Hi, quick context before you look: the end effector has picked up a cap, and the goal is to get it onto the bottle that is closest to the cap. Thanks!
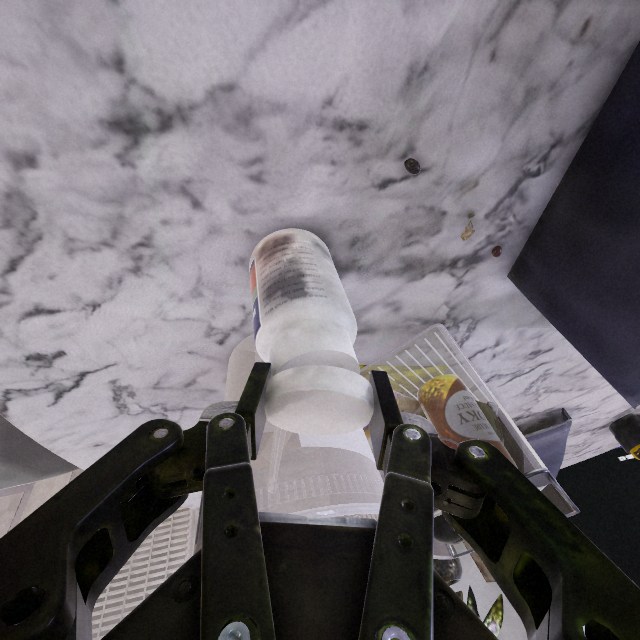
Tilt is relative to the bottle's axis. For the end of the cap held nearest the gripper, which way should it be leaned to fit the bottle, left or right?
right
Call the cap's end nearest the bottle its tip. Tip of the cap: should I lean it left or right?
Left.
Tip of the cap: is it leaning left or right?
Right.
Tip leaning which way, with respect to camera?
Toward the camera.
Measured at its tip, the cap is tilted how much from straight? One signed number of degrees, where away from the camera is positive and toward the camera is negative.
-4.8°
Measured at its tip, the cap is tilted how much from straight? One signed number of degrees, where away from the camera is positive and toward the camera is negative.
-4.8°
